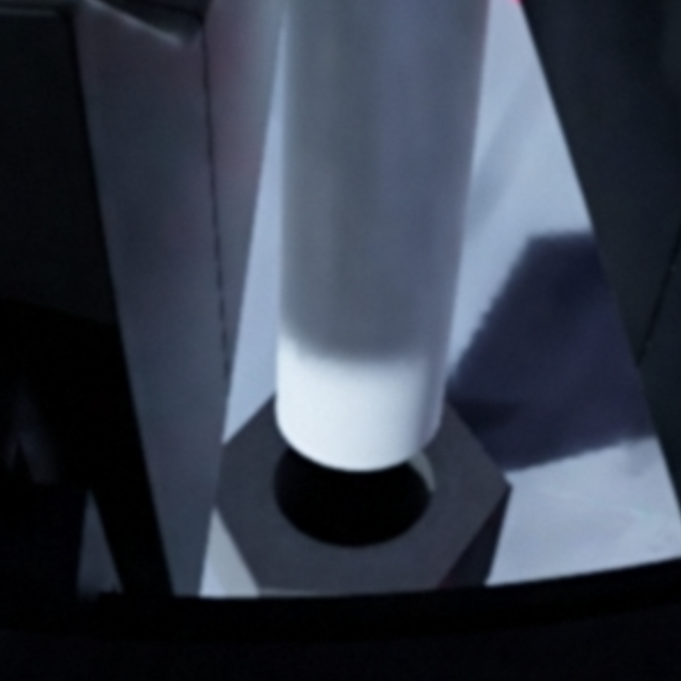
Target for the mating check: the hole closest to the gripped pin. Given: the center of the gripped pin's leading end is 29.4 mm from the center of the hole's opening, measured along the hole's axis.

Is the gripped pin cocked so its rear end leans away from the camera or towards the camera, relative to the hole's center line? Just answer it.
Away
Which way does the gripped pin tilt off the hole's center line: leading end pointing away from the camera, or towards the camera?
Towards
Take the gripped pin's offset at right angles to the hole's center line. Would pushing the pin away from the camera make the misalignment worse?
No
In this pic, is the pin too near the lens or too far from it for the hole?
Too near
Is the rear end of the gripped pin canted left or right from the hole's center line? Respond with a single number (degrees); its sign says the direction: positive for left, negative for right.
-1
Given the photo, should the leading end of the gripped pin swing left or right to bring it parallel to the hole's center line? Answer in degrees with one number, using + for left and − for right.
-1
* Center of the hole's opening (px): [353, 482]
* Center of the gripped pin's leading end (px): [358, 411]
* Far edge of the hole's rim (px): [355, 422]
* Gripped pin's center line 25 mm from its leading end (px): [369, 277]
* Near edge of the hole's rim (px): [350, 547]
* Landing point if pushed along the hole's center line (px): [354, 515]
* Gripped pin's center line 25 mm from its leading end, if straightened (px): [363, 292]
